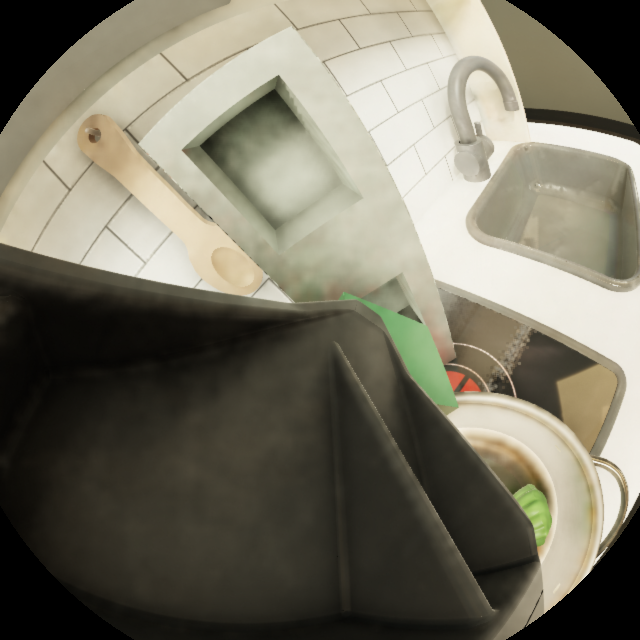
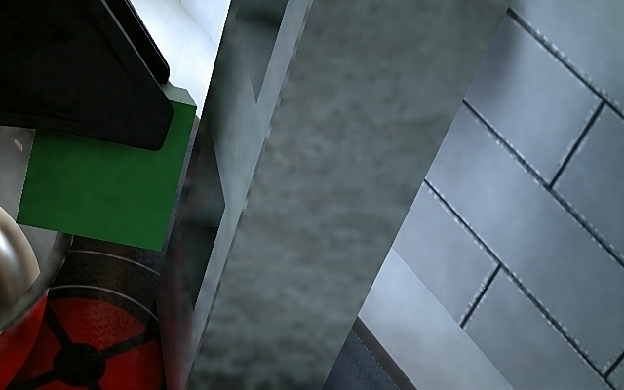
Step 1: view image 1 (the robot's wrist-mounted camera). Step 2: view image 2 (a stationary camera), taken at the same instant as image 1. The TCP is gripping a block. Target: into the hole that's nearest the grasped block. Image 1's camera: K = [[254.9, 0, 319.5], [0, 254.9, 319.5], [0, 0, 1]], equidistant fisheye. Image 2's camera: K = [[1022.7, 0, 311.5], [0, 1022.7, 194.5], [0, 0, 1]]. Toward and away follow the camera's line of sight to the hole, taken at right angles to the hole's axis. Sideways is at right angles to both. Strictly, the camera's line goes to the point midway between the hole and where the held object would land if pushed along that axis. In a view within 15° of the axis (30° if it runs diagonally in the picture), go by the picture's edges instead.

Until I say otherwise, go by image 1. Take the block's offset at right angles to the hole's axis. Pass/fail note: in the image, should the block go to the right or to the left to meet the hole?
To the right
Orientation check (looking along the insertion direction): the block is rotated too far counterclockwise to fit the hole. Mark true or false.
True
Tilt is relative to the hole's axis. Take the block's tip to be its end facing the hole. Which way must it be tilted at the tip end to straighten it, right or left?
left
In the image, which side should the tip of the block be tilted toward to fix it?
Left
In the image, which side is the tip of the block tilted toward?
Right
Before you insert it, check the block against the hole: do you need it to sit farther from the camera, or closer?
Farther
